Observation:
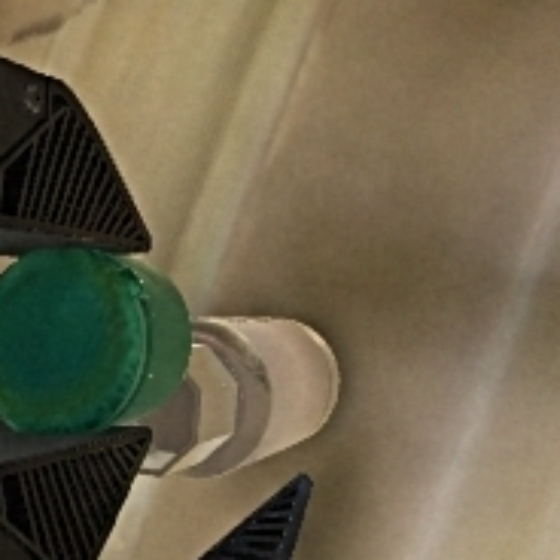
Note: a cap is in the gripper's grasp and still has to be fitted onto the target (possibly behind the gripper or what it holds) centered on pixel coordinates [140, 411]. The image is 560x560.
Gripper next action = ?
Shift the cap 15 mm toward the bottom of the picture. Then push it straight on.
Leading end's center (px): (116, 339)
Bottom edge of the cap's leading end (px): (126, 423)
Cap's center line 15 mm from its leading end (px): (81, 340)
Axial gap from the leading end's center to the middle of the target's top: 5 mm
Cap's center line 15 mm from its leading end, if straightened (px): (81, 341)
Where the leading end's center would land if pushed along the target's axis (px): (127, 338)
